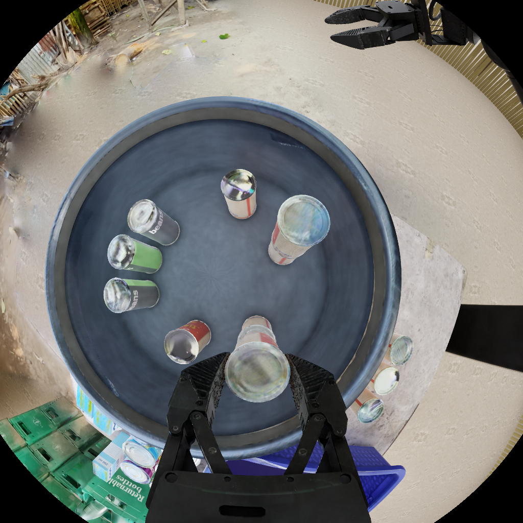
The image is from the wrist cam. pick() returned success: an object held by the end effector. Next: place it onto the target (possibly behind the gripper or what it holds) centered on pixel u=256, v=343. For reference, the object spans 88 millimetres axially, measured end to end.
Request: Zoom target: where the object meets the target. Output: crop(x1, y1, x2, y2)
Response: crop(210, 290, 320, 400)
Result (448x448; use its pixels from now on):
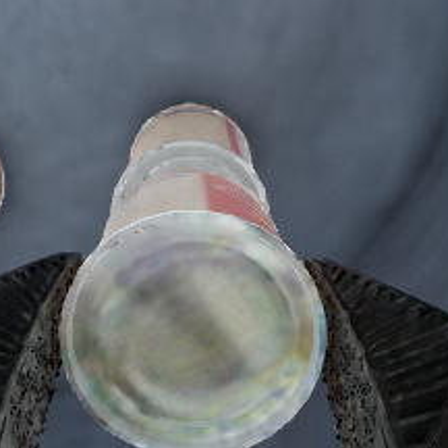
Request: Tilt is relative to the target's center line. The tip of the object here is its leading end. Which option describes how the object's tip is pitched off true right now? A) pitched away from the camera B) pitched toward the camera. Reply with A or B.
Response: A
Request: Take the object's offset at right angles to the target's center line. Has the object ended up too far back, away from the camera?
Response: Yes
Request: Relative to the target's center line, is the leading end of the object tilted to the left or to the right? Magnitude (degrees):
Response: 0 degrees
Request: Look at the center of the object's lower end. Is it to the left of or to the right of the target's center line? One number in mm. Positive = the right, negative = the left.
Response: 0.3
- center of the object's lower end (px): [190, 253]
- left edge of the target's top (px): [109, 215]
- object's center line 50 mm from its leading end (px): [191, 294]
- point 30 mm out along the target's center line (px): [189, 243]
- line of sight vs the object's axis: 11 degrees
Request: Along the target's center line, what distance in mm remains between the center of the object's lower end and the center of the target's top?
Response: Can't tell exactly at this size: roughly 26 to 56 mm. A closer look would help.
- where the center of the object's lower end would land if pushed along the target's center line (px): [190, 224]
